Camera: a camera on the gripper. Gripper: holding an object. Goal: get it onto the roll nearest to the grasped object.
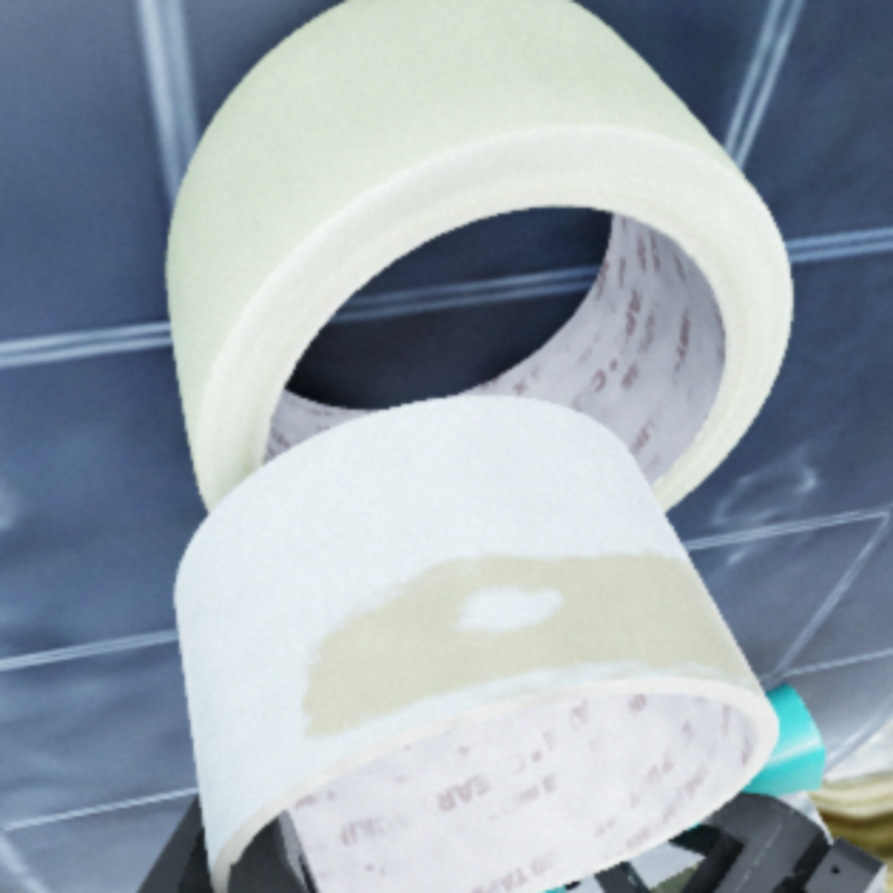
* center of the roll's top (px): (496, 431)
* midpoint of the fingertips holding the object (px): (245, 801)
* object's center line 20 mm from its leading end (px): (443, 667)
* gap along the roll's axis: 0.005 m
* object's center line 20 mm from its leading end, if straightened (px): (443, 667)
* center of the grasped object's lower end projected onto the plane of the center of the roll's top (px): (406, 552)
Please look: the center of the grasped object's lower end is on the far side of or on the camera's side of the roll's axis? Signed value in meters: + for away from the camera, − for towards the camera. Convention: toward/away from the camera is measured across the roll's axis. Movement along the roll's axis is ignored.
0.022
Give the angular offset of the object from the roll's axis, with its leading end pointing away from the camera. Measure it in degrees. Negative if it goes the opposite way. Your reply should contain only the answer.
-0.7
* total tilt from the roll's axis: 0.7 degrees
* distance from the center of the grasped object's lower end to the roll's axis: 0.031 m
